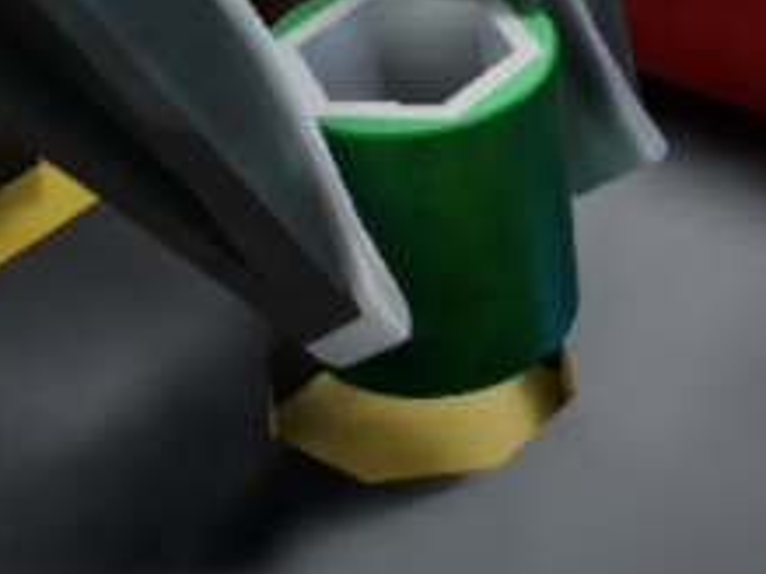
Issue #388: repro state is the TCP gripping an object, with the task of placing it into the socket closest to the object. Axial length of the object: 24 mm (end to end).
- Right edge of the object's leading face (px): (578,291)
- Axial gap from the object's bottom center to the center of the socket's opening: 8.1 mm
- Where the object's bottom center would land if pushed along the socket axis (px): (446,387)
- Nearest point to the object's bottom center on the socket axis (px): (411,295)
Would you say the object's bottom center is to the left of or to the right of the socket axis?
Right
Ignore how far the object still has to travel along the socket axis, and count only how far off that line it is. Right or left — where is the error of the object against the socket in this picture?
Right
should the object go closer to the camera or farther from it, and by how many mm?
farther from the camera, 2.0 mm
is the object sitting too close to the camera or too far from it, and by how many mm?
too close to the camera, 2.0 mm
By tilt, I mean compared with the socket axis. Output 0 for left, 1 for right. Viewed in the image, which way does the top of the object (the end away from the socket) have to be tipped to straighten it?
1
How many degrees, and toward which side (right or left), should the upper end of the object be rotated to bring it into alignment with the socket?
2° to the right
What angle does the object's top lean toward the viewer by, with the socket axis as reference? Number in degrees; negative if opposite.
1
